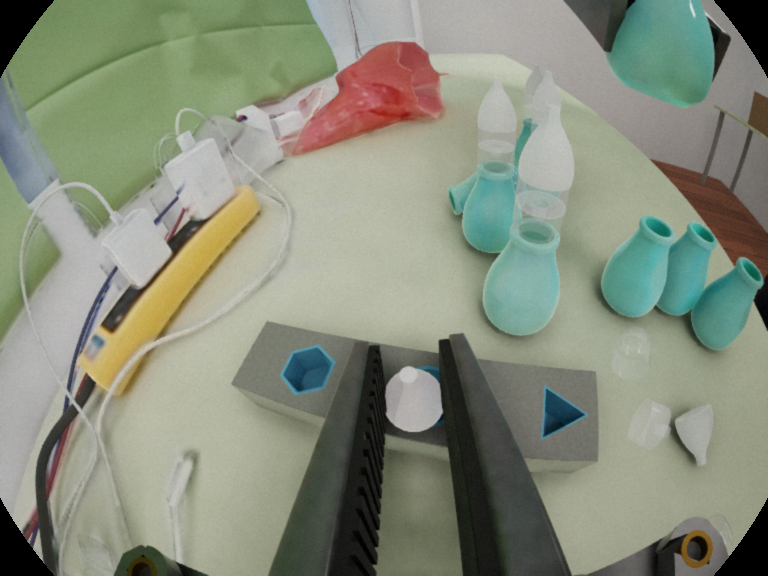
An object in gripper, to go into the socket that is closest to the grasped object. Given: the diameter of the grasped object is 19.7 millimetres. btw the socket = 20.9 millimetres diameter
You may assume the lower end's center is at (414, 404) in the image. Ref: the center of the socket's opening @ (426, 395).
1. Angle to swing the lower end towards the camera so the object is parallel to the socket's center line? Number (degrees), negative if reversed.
4
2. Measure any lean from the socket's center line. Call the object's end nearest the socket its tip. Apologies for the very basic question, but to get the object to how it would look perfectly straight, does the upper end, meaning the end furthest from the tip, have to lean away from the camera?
Yes
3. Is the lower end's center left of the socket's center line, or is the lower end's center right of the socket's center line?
Left
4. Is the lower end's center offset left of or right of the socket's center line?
Left
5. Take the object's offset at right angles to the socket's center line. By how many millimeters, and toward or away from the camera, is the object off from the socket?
3.5 mm toward the camera.
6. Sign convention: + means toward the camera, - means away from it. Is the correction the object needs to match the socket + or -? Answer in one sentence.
The correction is -.
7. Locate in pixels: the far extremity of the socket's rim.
(422, 369)
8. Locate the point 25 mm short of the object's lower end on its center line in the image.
(408, 375)
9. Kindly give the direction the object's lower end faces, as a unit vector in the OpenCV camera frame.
[0.15, 0.63, 0.76]
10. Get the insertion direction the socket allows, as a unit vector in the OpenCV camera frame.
[0.15, 0.68, 0.72]
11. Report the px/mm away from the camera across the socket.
2.6
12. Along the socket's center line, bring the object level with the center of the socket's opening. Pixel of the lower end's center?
(415, 406)
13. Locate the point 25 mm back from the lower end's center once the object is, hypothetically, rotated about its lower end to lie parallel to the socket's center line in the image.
(408, 369)
